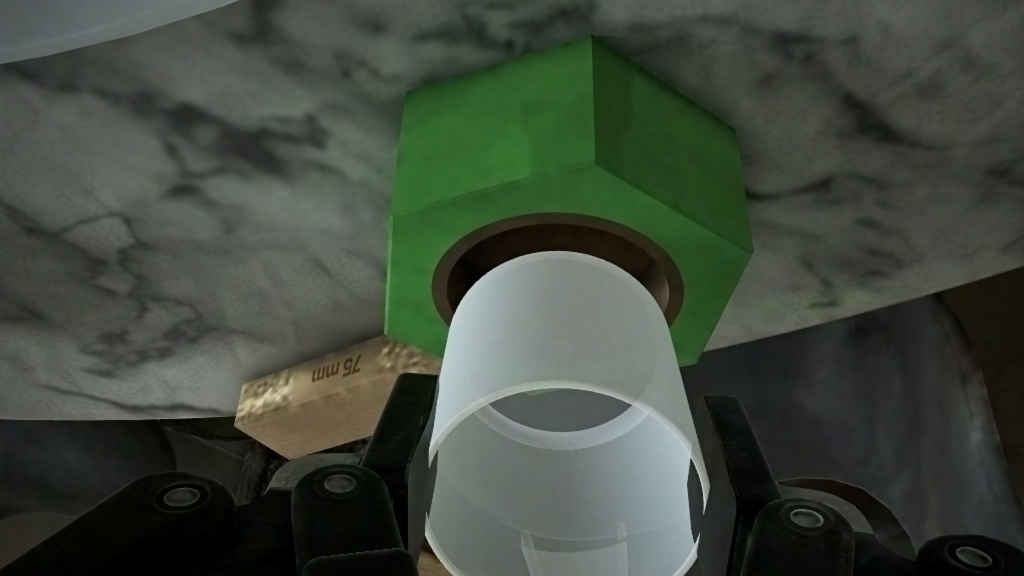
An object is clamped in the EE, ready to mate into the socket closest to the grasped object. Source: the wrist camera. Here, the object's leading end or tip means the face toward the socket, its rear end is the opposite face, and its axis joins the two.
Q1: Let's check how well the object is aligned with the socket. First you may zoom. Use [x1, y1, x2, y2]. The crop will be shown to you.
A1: [200, 56, 720, 576]
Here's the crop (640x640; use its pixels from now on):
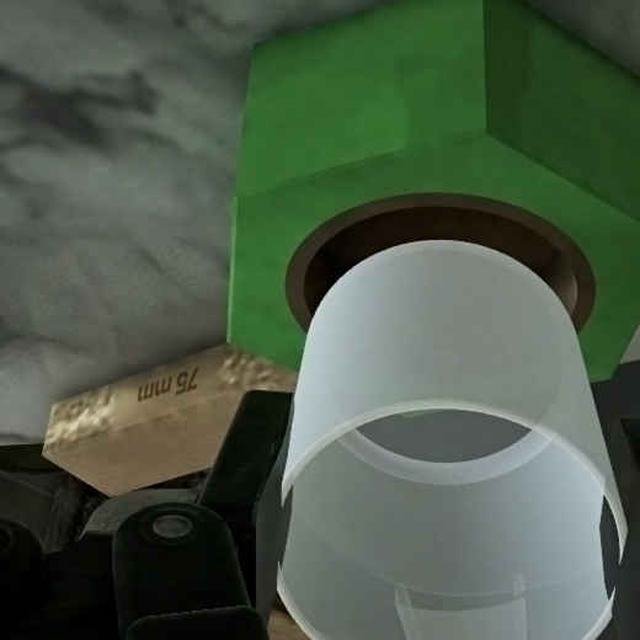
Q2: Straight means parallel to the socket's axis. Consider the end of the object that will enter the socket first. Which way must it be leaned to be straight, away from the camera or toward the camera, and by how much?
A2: Toward the camera, 26°
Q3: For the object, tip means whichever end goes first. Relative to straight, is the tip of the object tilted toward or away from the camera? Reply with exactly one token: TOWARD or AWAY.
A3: AWAY
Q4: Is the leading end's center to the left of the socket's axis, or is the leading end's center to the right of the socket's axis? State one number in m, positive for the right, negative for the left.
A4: 0.0004
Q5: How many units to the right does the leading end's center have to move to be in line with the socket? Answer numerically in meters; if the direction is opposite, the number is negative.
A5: -0.0004
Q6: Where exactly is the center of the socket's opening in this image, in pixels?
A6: (439, 297)
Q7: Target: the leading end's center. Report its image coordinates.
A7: (442, 360)
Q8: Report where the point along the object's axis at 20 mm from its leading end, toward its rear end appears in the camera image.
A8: (442, 430)
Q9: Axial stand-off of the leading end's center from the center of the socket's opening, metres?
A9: 0.0128 m
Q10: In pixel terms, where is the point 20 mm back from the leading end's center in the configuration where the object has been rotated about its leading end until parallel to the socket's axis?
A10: (442, 470)
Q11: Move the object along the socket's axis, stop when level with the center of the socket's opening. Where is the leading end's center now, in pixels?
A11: (442, 297)
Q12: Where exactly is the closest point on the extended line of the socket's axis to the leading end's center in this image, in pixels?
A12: (439, 360)
